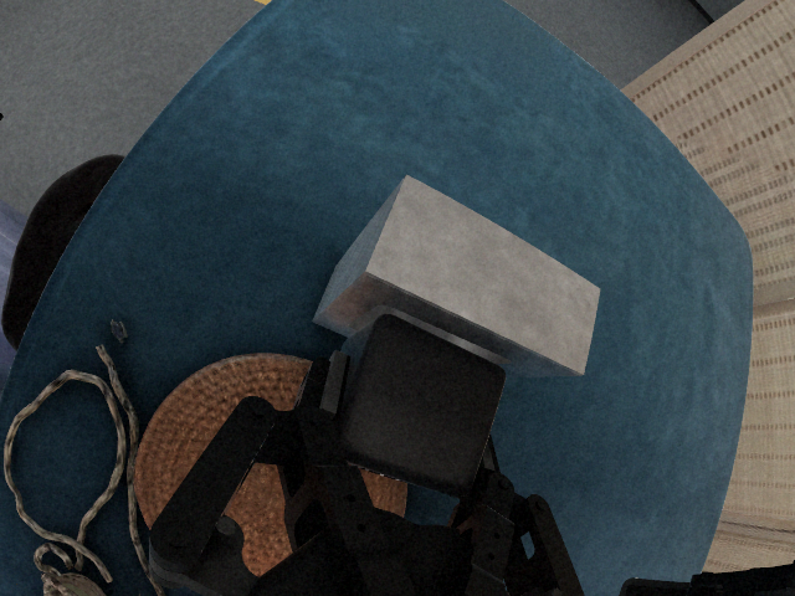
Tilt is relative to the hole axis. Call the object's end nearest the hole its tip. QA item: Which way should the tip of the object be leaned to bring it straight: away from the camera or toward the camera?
The tip should be leaned 4° toward the camera.
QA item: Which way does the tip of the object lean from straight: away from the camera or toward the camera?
The tip leans 4° away from the camera.
